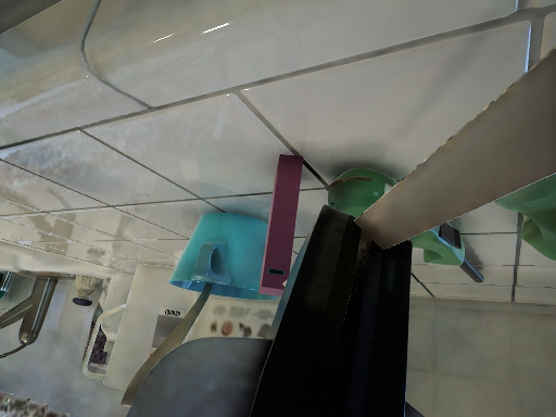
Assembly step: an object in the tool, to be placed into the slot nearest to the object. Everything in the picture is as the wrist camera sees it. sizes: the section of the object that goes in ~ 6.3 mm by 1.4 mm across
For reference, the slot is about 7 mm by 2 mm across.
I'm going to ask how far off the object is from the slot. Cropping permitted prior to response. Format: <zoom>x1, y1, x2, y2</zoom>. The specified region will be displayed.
<zoom>220, 240, 330, 350</zoom>
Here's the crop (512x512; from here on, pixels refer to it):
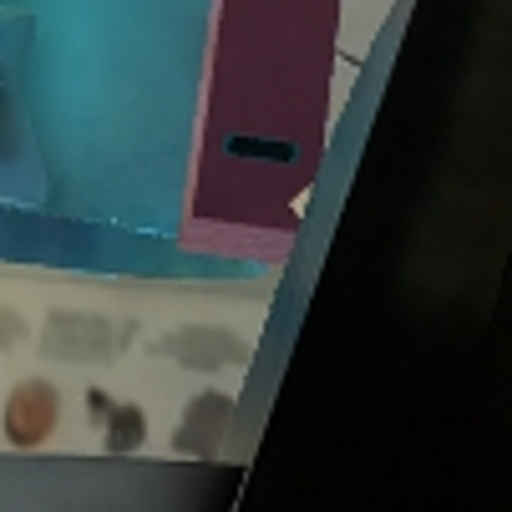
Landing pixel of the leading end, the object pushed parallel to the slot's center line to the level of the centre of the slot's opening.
(305, 230)
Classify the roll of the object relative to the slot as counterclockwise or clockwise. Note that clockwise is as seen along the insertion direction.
clockwise
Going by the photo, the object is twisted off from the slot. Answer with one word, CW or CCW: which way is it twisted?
CW
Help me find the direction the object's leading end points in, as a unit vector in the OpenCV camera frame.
[-0.07, 0.26, 0.96]
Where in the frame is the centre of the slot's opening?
(261, 148)
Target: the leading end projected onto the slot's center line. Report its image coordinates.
(267, 137)
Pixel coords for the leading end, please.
(313, 222)
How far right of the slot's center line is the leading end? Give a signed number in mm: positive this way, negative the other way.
5
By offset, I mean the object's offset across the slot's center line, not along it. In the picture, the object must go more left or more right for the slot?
More left
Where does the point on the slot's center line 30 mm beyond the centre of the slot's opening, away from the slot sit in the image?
(290, 98)
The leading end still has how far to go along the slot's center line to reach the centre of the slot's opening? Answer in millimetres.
Hard to tell when looking along the axis: about 1 to 23 mm. A side view would help.
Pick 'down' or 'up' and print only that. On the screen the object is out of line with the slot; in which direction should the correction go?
up
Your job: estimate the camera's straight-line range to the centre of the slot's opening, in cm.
20.1 cm
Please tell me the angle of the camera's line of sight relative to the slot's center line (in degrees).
10 deg
